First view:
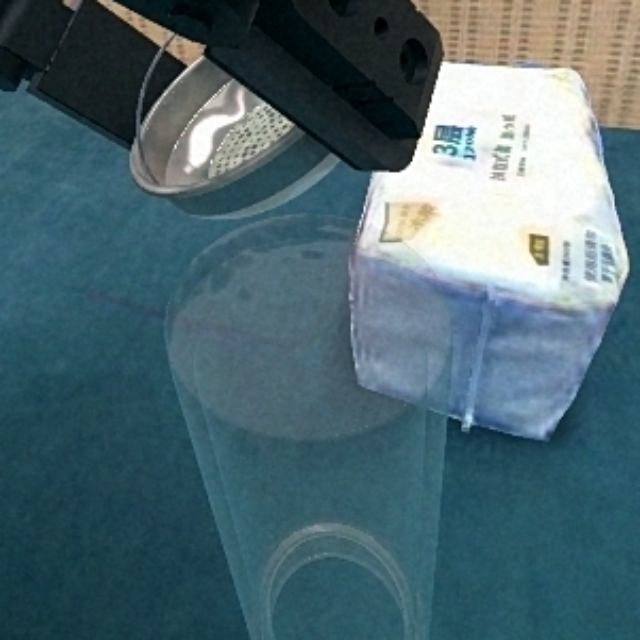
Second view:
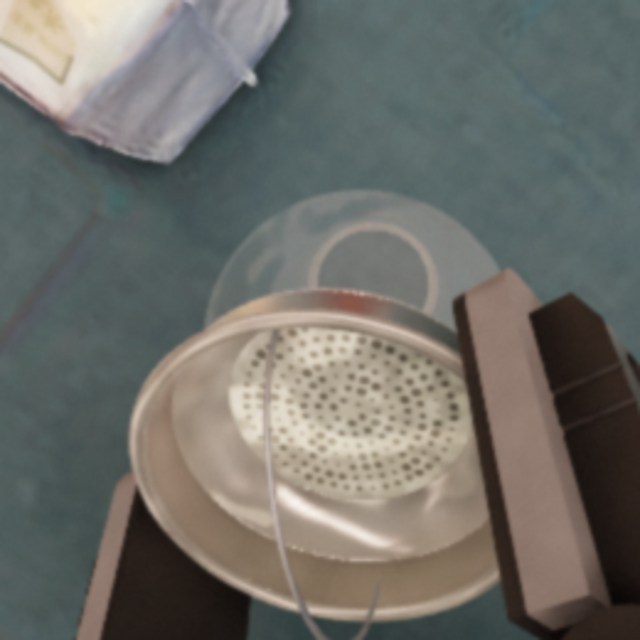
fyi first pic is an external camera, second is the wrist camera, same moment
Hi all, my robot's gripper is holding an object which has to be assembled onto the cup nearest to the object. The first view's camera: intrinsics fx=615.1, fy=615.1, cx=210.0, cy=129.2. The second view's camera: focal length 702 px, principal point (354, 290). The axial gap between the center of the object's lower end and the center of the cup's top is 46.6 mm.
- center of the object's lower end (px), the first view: (280, 142)
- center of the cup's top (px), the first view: (301, 305)
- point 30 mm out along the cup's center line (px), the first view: (290, 207)
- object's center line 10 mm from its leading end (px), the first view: (252, 106)
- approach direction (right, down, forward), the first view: [0.15, 0.84, 0.53]
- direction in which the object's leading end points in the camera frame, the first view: [0.58, 0.69, 0.44]
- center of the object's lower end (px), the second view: (348, 409)
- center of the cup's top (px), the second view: (360, 350)
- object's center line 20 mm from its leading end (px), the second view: (322, 521)
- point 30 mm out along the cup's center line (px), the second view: (354, 381)
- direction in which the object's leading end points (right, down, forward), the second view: [0.14, -0.51, 0.85]
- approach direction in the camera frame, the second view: [0.04, -0.08, 1.00]
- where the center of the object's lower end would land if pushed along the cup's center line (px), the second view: (359, 352)
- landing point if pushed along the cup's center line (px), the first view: (299, 305)
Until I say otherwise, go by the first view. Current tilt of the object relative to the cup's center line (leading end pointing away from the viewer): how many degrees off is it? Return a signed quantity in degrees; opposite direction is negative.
1
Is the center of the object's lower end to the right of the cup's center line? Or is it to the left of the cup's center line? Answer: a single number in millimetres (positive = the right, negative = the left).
-0.5
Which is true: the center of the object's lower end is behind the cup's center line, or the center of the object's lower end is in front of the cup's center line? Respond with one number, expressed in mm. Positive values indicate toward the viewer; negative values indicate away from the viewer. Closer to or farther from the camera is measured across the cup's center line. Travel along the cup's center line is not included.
-0.1
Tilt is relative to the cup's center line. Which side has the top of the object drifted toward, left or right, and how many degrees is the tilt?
Left, 27°
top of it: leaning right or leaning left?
left
